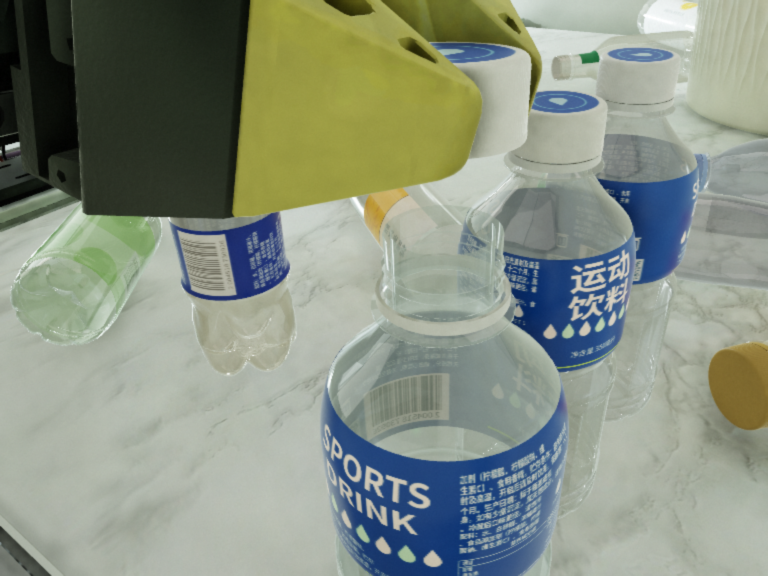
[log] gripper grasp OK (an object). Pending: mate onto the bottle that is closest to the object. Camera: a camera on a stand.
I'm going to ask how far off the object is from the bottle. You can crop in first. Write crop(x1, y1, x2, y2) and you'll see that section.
crop(270, 10, 670, 410)
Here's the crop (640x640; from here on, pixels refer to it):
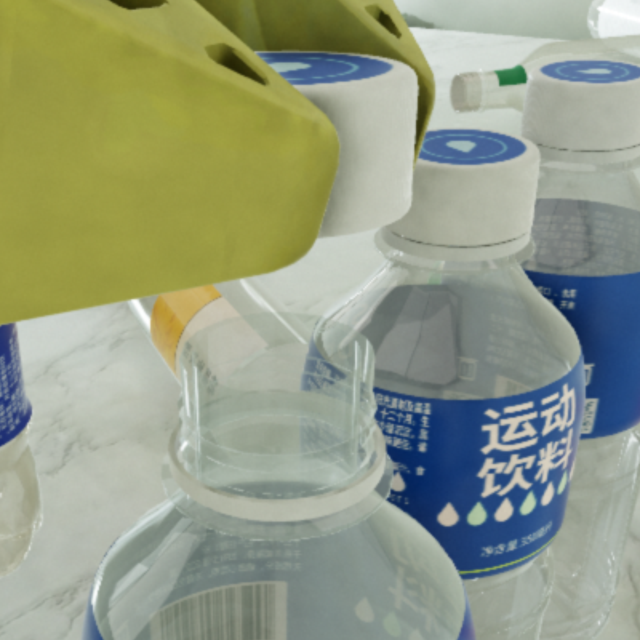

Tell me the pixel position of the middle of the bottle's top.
(276, 352)

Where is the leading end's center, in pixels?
(278, 202)

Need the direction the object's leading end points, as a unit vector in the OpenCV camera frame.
[0.02, 0.88, 0.47]

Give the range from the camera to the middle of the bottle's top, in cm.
14.2 cm

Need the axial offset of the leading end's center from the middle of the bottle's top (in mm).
22.7 mm

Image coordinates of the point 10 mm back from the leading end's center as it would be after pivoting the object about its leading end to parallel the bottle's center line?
(278, 117)

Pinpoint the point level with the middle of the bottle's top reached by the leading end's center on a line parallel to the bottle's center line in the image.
(278, 370)

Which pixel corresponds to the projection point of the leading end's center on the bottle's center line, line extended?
(276, 188)

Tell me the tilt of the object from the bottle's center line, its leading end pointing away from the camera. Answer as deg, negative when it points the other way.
-4

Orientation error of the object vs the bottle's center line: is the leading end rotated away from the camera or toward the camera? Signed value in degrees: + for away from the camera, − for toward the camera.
-4

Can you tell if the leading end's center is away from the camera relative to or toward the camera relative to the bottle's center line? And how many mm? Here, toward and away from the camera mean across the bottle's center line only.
Toward, 5.1 mm

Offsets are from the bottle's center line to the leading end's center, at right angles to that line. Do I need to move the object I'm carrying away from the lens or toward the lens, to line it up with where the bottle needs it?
I need to move it away from the lens.
